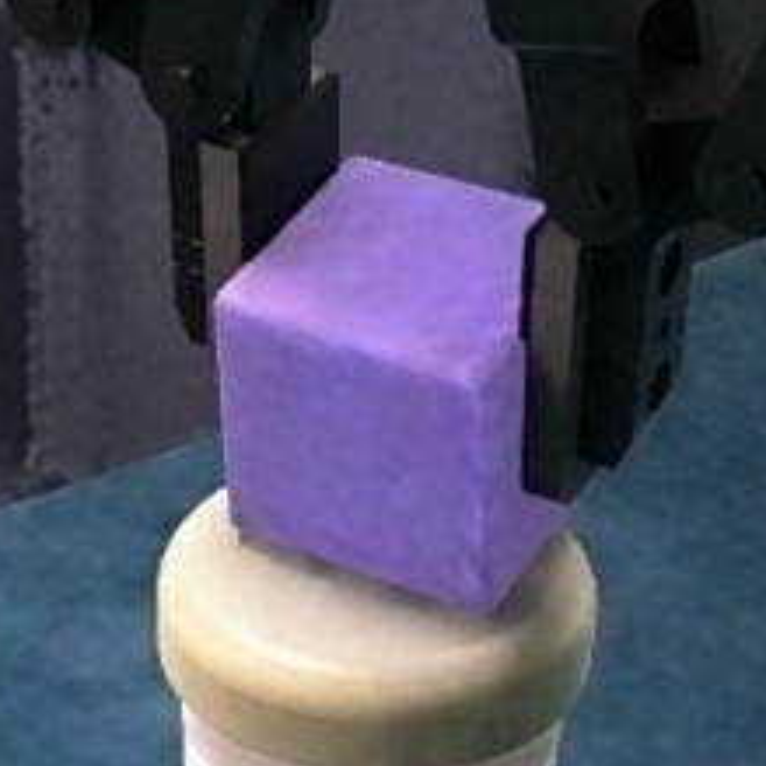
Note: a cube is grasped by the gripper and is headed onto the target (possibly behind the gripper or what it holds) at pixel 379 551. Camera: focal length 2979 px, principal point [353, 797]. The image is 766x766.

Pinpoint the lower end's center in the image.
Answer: [419, 494]

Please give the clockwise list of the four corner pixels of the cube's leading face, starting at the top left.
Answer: [350, 378], [614, 454], [494, 621], [219, 534]

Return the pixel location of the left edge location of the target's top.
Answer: [181, 540]

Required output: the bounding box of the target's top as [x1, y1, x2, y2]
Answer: [183, 448, 575, 664]

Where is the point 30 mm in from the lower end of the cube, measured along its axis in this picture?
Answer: [417, 297]

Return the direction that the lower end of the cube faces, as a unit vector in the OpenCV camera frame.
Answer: [0.02, 0.71, 0.70]

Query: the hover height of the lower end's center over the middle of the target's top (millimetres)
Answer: 3.1 mm

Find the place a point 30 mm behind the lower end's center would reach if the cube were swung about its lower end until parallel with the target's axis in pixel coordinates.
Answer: [431, 282]

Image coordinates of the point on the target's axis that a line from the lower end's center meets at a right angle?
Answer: [380, 530]

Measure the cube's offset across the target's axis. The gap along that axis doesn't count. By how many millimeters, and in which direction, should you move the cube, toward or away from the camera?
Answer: 8.8 mm toward the camera

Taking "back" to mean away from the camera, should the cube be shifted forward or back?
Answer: forward

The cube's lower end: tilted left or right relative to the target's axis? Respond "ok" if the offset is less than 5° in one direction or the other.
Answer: ok

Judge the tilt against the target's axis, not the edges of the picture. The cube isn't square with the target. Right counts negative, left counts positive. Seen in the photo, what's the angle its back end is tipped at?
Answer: 3°

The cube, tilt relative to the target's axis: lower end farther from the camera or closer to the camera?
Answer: farther

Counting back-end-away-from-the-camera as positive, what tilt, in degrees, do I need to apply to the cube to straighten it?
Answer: 7 degrees
